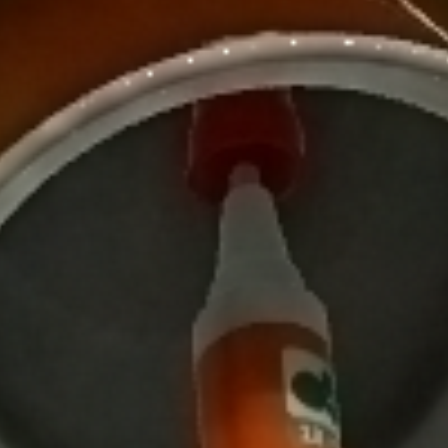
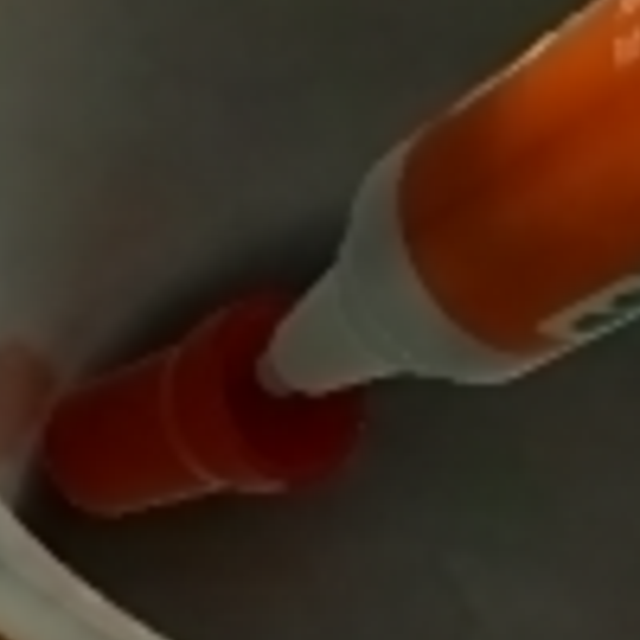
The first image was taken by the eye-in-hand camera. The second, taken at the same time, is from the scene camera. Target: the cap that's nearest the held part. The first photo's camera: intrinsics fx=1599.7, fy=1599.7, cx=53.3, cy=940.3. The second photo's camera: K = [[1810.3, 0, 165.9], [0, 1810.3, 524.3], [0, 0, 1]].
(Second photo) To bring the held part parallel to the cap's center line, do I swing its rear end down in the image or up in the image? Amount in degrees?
down, 8°
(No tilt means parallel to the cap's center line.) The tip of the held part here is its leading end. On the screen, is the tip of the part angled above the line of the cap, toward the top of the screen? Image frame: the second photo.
No
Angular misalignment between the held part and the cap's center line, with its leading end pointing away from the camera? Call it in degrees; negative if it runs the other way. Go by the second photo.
7
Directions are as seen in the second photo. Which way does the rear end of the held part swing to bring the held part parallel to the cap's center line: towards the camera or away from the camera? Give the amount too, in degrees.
away, 7°
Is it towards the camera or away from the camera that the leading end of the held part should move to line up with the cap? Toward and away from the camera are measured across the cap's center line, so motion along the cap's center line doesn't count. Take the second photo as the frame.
away
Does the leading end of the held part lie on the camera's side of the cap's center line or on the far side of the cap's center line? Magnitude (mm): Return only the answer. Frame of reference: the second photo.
camera's side, 2 mm
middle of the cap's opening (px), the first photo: (246, 174)
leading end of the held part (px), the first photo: (244, 170)
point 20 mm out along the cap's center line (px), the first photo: (255, 317)
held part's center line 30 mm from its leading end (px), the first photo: (262, 364)
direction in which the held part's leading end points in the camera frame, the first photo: [-0.04, -0.95, 0.32]
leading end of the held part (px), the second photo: (272, 375)
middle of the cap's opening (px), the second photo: (288, 387)
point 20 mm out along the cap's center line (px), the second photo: (469, 331)
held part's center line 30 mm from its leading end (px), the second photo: (506, 232)
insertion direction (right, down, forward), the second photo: [-0.57, 0.13, 0.81]
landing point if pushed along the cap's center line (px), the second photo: (265, 378)
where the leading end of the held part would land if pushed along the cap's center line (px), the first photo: (243, 163)
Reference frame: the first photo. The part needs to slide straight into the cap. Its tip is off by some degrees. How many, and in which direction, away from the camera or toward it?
10 degrees, away from the camera.
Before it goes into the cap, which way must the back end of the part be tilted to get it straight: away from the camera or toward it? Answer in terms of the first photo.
The back end must be tilted 10° away from the camera.
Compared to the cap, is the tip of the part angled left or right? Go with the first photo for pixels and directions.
Left.
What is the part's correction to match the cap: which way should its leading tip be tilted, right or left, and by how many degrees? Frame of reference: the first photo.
Right, 2 degrees
